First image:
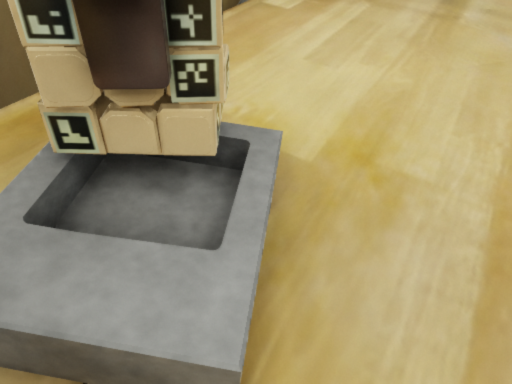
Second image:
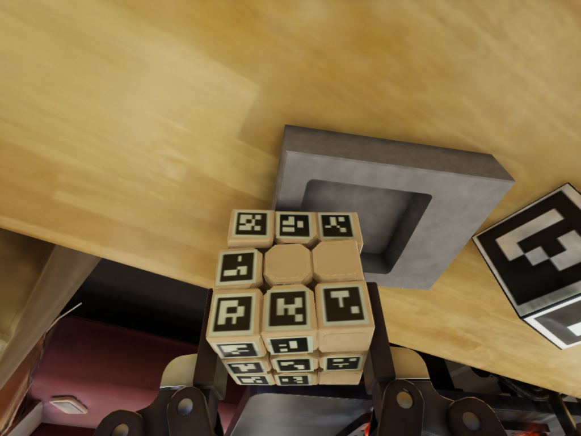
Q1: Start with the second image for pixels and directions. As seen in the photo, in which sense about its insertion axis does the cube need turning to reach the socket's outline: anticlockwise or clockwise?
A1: clockwise
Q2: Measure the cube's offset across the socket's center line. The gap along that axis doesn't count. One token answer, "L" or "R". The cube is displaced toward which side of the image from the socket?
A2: L
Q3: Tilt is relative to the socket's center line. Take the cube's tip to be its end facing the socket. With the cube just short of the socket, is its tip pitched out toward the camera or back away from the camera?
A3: Out toward the camera
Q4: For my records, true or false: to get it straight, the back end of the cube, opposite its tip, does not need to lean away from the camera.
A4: True
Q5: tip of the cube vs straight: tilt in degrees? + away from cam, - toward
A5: -4°
